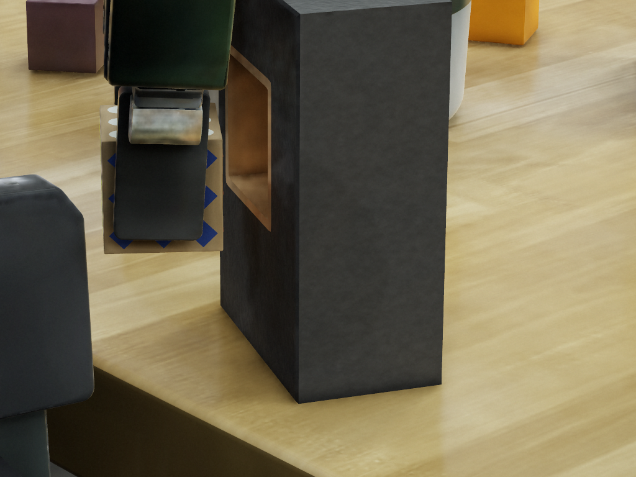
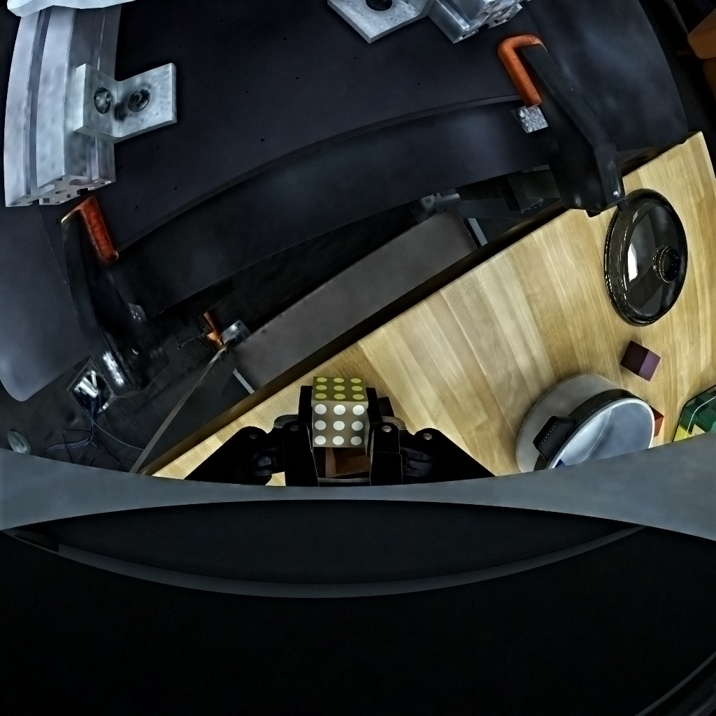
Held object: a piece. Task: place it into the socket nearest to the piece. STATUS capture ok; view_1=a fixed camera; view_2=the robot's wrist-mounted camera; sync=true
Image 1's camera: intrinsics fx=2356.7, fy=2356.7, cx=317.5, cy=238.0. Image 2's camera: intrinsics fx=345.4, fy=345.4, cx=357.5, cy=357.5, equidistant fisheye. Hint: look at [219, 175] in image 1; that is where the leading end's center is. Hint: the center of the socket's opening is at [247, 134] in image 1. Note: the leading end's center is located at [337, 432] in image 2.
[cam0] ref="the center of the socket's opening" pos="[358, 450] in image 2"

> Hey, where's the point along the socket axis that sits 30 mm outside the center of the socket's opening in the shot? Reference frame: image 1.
[133, 145]
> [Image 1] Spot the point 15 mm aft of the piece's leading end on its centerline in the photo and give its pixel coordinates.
[159, 177]
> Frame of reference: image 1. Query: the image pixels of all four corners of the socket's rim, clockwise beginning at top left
[227, 51], [267, 88], [267, 220], [228, 177]
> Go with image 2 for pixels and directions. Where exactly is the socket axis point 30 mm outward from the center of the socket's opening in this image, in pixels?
[349, 407]
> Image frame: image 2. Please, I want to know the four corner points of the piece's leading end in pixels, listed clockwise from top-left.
[313, 419], [360, 420], [364, 448], [311, 447]
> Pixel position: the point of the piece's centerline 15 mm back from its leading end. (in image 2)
[338, 411]
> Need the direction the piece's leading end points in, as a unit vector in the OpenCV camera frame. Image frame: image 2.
[-0.06, 0.93, 0.37]
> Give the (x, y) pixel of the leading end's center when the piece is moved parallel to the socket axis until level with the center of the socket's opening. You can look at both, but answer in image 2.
[340, 446]
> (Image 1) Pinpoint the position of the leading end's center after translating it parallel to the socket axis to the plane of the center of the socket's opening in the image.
[259, 171]
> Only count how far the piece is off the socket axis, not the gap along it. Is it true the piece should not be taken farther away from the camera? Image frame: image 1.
No
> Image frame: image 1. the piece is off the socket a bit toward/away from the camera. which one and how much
toward, 8 mm
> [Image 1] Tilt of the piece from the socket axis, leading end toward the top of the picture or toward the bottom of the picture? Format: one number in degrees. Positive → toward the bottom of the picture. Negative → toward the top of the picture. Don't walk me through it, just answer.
4
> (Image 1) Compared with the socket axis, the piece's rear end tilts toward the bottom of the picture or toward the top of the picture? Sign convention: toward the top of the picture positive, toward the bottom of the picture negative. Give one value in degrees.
4
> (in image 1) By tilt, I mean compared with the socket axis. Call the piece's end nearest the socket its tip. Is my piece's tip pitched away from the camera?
No.
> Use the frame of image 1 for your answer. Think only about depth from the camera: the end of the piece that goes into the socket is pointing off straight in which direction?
Toward the camera
